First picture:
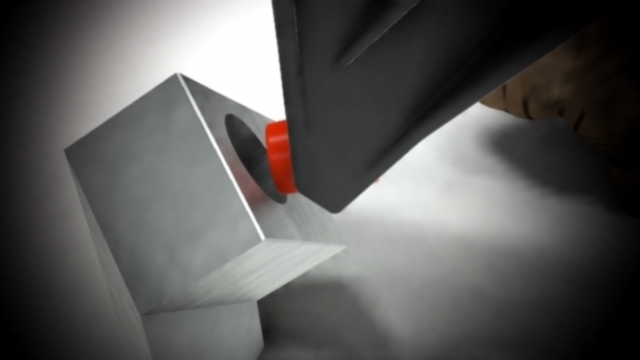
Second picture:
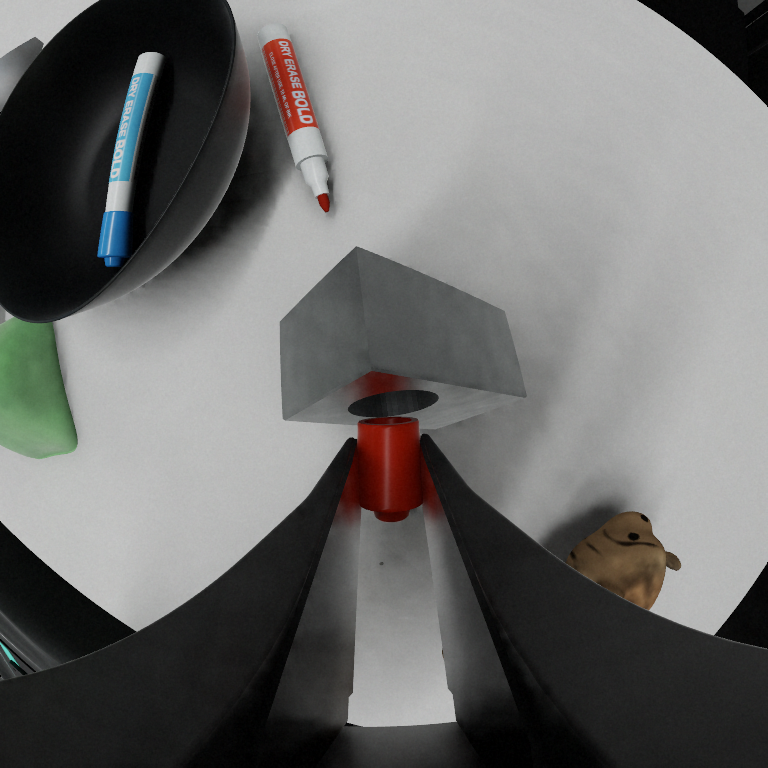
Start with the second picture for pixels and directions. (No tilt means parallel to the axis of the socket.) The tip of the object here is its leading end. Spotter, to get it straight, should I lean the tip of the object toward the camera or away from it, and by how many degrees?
Away from the camera, 21°
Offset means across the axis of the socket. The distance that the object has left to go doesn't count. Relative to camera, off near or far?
Far
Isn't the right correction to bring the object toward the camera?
Yes
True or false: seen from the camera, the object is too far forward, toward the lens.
False
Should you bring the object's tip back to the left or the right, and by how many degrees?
The left, 5°
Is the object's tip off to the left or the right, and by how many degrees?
The right, 5°
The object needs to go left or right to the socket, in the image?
Right
